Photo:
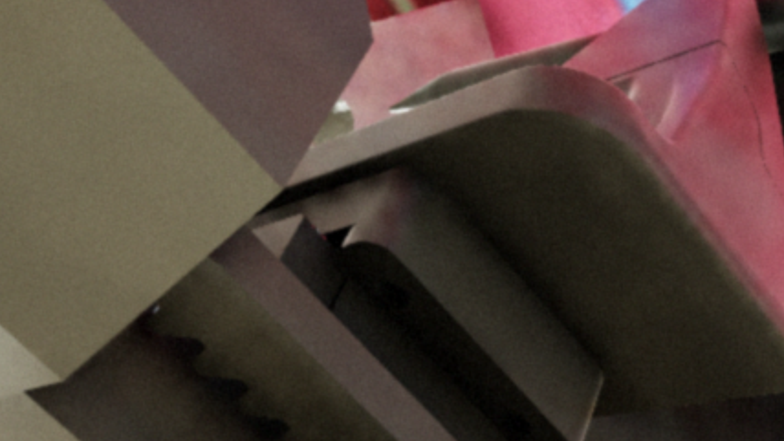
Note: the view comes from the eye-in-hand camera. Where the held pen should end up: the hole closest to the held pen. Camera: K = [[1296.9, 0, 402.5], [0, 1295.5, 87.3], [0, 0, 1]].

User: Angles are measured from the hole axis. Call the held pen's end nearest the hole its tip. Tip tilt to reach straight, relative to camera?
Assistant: 6° away from the camera.

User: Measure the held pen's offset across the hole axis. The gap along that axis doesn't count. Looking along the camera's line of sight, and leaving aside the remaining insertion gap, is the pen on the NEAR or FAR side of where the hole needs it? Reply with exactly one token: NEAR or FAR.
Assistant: FAR
